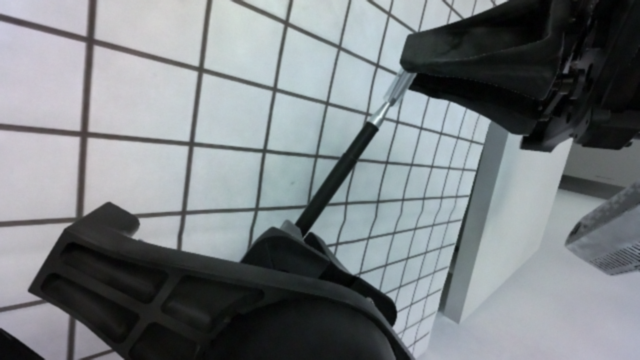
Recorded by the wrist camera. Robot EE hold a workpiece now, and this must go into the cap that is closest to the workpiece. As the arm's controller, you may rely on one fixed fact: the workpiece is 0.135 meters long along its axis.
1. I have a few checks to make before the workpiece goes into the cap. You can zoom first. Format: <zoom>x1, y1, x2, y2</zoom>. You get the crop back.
<zoom>310, 50, 410, 150</zoom>
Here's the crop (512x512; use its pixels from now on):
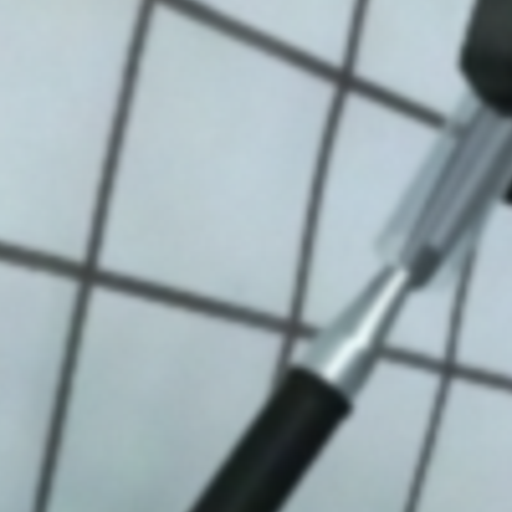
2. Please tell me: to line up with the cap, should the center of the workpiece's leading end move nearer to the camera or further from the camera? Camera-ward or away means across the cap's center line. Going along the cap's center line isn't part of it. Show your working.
Leading end at [401, 271], cap at [413, 262]
Gap along the axis ≈ 2.8 mm
Pushed straight in, it lands at [413, 251]
Its miss has a component of 9.5 px nearer to the camera
Scale that way ≈ 4.68 px/mm
Offset = 9.5 / 4.68 = 2.0 mm
Final answer: further
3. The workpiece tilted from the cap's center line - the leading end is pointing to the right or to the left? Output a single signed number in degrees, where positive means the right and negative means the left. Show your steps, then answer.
Leading end at [401, 271]
20 mm back along its center line: [296, 422]
If it were straight, that would be at [313, 421]
The difference has a component of 14.7 px to the left
At about 9.33 px/mm, that's 14.7 / 9.33 = 1.6 mm
Its tail end leans asin(1.6 / 20) = 5° that way, so its leading end points to the right
Final answer: 5
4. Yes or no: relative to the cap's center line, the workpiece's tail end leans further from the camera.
yes
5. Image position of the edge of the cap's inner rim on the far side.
[403, 279]
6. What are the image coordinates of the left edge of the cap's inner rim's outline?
[377, 242]
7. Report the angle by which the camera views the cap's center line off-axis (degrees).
61
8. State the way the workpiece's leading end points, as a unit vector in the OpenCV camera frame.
[0.57, -0.82, 0.00]
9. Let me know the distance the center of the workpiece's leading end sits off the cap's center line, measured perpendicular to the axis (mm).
2.1
